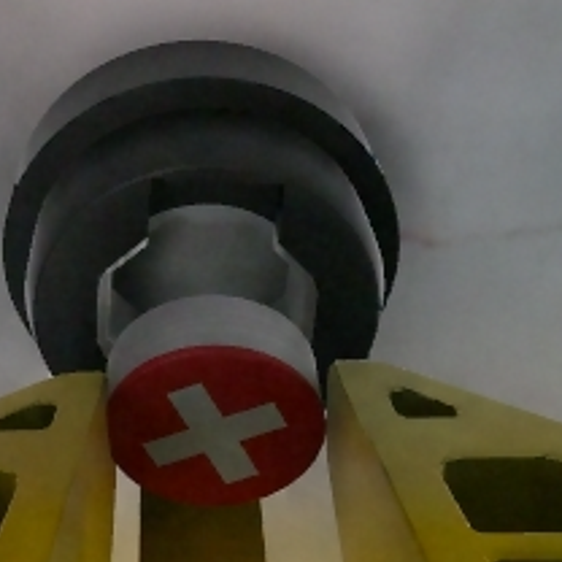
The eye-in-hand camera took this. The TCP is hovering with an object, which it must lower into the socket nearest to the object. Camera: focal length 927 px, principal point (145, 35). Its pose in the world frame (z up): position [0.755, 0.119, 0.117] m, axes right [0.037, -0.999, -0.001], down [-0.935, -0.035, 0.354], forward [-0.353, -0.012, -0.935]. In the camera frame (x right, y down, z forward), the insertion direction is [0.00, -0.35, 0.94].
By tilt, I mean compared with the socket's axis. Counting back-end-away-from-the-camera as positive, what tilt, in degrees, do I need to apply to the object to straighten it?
-6 degrees

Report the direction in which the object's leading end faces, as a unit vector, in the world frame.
[0.11, -0.01, -0.99]

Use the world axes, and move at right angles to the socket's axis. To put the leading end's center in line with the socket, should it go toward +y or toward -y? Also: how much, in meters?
-y, 0.0003 m

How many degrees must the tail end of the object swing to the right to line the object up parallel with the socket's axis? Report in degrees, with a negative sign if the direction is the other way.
+2

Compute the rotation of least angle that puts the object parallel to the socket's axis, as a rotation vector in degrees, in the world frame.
[1, 6, 0]

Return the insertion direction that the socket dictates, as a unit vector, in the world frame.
[0.00, 0.00, -1.00]

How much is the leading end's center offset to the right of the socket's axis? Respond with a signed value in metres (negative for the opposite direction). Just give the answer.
-0.0003

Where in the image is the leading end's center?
(210, 371)

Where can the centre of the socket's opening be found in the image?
(206, 305)

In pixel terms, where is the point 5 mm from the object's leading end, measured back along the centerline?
(212, 410)

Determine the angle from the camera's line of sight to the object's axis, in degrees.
47 deg

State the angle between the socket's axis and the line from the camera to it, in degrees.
37 deg

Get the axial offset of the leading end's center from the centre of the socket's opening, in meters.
0.0118 m

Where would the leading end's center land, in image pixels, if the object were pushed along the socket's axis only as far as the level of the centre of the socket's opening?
(204, 302)

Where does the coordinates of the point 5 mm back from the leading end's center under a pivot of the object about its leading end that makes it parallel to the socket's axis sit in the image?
(213, 406)
